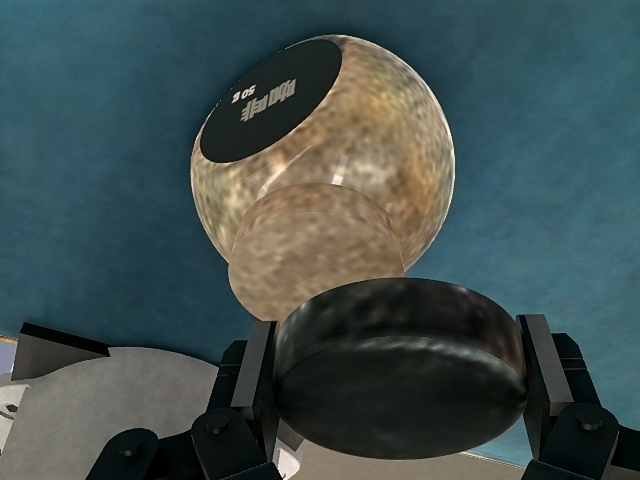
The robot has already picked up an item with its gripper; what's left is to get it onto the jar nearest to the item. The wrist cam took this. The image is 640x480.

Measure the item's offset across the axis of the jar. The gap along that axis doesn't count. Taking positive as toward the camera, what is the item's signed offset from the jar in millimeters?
+7 mm

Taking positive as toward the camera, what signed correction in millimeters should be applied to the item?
-7 mm

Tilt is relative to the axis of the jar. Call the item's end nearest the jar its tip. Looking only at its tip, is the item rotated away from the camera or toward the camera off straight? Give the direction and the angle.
Toward the camera, 6°

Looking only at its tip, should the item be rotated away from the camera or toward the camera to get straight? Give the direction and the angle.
Away from the camera, 6°

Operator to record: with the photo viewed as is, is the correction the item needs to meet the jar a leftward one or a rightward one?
Leftward

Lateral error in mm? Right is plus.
23 mm

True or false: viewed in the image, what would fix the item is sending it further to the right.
False
